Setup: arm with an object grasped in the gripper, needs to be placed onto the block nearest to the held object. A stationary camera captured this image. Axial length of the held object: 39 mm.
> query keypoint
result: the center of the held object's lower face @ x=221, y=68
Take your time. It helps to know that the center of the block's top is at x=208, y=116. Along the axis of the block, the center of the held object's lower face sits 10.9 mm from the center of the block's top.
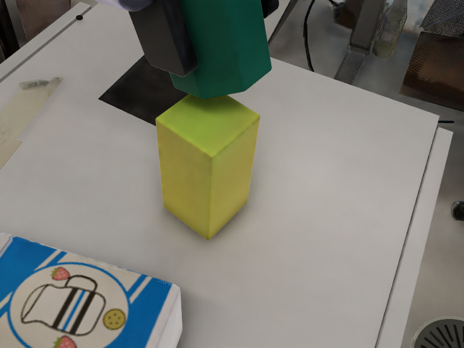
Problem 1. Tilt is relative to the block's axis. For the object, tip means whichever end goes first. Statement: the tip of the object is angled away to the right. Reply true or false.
true
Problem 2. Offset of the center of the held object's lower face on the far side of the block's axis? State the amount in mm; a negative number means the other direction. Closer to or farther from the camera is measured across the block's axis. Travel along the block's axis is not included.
15.4
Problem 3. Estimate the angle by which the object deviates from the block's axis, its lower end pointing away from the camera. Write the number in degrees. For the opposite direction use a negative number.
-6
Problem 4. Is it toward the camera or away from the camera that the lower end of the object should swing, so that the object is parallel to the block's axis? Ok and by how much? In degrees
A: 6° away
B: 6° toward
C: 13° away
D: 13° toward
A
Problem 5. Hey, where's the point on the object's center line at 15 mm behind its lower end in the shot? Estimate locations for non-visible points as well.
x=213, y=33
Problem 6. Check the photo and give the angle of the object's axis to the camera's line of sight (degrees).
58
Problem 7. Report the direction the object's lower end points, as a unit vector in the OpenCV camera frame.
[0.20, 0.69, 0.69]
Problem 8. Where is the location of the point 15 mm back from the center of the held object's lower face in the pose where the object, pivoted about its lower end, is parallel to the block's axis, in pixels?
x=223, y=35
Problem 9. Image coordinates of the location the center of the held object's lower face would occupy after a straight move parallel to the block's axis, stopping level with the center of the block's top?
x=220, y=89
